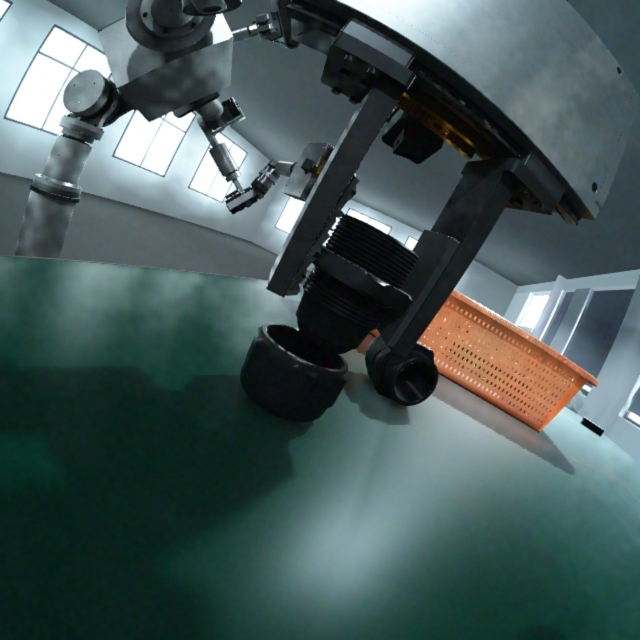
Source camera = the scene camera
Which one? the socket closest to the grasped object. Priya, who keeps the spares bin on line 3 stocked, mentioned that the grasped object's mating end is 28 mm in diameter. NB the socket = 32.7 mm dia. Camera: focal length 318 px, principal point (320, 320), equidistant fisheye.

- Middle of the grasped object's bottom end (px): (321, 339)
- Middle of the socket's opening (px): (305, 345)
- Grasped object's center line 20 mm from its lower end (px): (347, 294)
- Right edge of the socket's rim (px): (343, 364)
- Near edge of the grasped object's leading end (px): (317, 347)
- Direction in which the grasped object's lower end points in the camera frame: [-0.48, 0.85, 0.23]
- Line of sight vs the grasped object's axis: 74 deg
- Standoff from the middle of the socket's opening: 5.3 mm
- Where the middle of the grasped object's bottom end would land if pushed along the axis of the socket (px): (315, 350)
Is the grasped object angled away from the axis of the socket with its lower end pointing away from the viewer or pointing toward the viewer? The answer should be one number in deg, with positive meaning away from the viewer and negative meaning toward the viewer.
2
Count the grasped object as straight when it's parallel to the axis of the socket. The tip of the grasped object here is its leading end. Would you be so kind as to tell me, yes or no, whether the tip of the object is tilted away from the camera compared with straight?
Yes
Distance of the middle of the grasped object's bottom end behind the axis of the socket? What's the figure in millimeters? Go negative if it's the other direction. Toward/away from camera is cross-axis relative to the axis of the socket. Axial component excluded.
-0.4
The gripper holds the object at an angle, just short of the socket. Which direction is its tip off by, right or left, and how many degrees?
Left, 3 degrees
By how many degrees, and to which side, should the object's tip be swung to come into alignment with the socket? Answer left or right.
3 degrees, right
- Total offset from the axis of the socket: 4.3 mm
